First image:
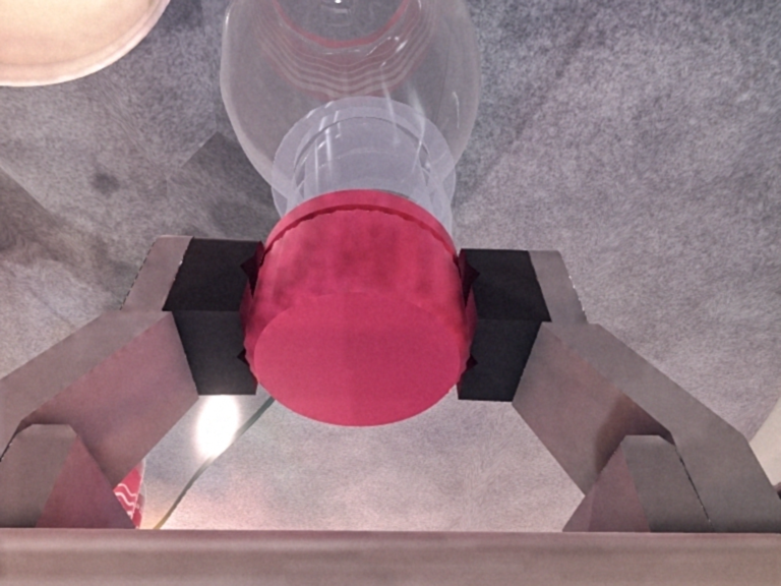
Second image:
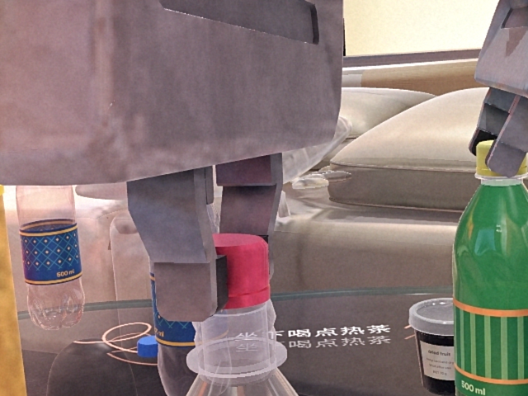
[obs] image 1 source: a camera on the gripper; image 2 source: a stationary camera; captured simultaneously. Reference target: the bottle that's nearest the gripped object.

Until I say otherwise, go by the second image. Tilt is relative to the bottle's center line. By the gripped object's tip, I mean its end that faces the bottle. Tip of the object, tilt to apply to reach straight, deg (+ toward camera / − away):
-4°
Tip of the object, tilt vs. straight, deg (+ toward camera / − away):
4°
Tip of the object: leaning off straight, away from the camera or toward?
Toward
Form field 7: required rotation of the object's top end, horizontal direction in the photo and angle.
Left, 3°
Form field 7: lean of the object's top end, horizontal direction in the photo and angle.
Right, 3°
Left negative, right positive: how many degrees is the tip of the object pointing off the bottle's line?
-3°
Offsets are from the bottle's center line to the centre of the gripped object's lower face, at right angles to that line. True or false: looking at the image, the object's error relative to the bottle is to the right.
False
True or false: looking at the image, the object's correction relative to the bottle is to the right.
True
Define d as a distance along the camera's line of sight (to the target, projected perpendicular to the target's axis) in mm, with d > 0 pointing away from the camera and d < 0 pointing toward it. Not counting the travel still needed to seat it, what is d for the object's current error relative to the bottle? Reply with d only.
3.1
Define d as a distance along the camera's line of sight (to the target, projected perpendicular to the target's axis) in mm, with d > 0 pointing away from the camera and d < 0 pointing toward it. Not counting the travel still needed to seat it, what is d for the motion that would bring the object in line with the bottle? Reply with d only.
-3.1
